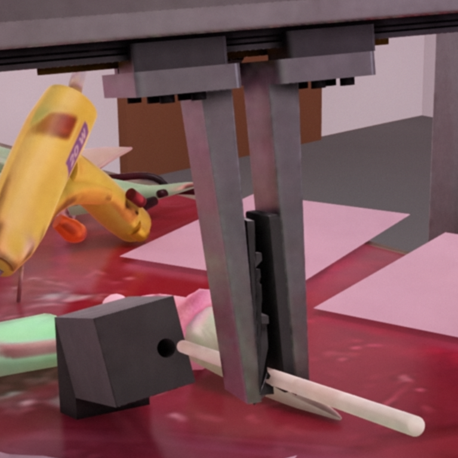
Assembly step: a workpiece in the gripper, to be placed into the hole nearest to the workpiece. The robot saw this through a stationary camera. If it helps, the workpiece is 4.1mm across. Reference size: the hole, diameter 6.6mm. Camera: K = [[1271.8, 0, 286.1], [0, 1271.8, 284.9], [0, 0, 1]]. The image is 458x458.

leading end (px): x=182, y=346
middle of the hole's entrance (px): x=166, y=348
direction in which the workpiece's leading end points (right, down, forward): [-0.35, -0.05, 0.94]
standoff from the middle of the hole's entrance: 20 mm
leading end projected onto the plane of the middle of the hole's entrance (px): x=162, y=344
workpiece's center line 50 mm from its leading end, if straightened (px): x=242, y=351
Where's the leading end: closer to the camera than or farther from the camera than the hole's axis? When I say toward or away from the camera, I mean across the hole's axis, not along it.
closer
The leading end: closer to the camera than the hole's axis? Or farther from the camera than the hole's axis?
closer
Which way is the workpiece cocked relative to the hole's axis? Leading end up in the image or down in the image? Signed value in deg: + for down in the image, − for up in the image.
-4
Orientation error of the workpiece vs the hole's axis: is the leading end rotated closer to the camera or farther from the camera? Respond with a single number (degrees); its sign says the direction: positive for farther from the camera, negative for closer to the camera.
5
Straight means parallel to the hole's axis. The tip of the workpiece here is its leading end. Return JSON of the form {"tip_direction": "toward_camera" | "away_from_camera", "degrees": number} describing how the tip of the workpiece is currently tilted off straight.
{"tip_direction": "away_from_camera", "degrees": 5}
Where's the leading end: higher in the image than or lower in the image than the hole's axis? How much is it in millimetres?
higher, 1 mm
